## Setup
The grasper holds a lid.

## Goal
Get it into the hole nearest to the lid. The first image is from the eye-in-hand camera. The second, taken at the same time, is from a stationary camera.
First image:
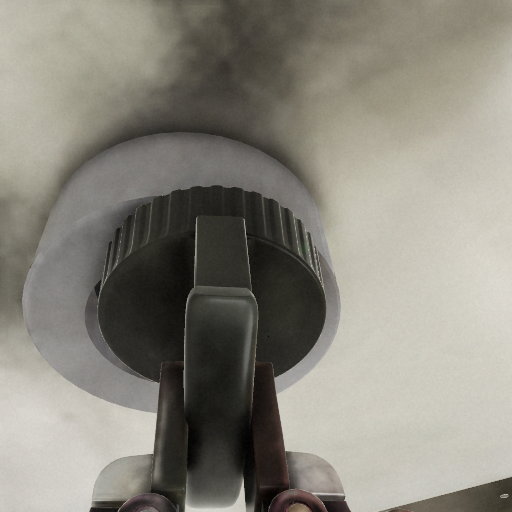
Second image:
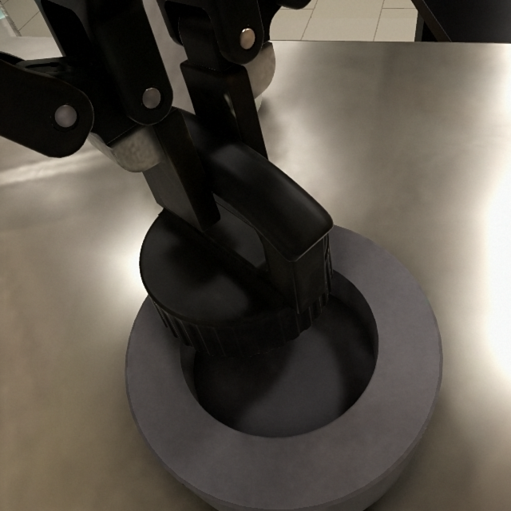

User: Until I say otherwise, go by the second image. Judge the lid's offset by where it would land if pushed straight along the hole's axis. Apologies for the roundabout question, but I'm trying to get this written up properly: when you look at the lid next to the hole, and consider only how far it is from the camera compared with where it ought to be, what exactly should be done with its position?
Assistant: Move it closer to the camera
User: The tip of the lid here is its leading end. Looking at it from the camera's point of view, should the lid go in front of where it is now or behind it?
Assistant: front
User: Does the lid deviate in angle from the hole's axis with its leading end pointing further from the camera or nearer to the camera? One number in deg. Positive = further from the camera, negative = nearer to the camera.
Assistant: -1.3
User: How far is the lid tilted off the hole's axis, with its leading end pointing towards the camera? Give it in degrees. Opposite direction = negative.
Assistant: 1.3
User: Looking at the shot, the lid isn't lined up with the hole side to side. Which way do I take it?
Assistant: Right
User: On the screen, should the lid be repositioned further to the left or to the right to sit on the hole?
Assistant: It should be repositioned further to the right.
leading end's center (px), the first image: (213, 274)
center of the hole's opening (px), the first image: (185, 325)
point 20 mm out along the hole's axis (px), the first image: (183, 370)
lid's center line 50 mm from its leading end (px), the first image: (215, 401)
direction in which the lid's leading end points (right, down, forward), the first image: [-0.07, -0.63, 0.77]
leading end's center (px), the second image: (242, 277)
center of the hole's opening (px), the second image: (276, 336)
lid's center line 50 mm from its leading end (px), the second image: (214, 182)
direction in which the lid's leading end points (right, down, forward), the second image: [0.15, 0.61, 0.78]
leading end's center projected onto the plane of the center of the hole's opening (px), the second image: (243, 280)
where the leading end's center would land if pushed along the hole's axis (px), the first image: (213, 270)
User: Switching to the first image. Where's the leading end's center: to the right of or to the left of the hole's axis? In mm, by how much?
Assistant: right, 8.9 mm
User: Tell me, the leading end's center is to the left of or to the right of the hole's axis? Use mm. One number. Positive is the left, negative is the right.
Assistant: -8.9
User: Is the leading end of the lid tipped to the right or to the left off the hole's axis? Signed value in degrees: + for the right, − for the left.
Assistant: -0.7
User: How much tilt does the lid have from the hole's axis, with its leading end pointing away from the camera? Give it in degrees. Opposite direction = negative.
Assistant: 1.1
